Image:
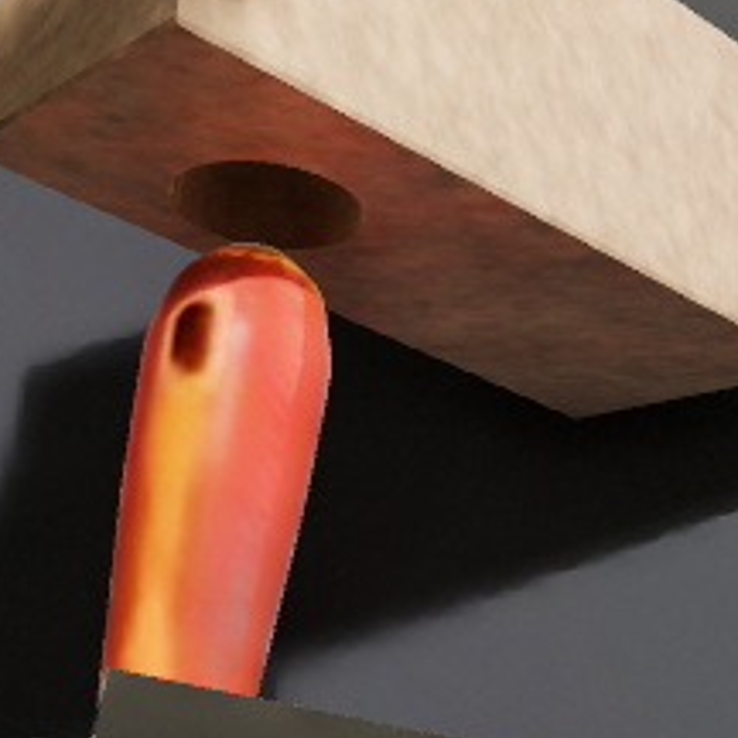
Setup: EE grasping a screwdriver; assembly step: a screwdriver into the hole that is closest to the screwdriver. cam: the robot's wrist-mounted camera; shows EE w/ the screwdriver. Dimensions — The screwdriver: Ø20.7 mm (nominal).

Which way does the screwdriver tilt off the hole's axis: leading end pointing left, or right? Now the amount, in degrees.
1° right
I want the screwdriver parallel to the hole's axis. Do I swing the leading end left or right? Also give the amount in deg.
1° left
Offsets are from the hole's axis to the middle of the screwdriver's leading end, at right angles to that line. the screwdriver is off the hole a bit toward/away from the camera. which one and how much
away, 4 mm
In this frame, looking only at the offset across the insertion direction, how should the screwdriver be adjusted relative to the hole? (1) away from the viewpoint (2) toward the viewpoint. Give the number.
2
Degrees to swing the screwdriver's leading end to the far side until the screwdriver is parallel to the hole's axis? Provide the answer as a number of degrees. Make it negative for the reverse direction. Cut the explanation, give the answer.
0
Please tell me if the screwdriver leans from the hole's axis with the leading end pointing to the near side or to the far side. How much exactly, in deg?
0°
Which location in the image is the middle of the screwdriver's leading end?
(255, 256)
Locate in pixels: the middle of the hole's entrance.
(266, 207)
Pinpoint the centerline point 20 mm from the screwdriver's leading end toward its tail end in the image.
(225, 424)
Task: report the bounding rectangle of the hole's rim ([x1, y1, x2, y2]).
[168, 160, 365, 249]
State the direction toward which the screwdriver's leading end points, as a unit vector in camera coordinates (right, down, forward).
[0.16, -0.90, 0.41]
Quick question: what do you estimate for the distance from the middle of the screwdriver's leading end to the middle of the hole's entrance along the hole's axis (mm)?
4
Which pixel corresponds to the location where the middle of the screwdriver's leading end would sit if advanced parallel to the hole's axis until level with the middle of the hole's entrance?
(260, 222)
